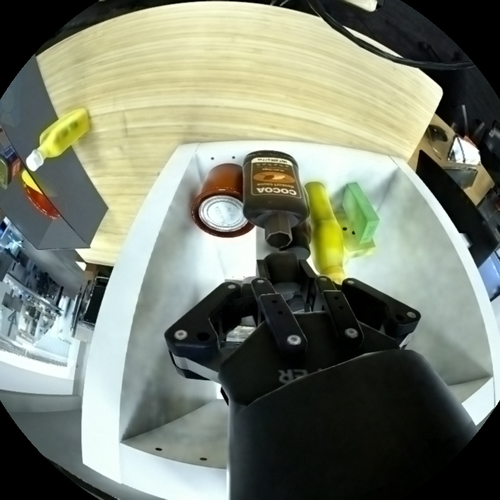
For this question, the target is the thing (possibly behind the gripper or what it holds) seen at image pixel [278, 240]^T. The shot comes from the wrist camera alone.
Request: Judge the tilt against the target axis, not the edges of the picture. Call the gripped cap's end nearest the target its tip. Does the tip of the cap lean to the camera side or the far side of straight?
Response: It leans to the camera side, by 4.5°.
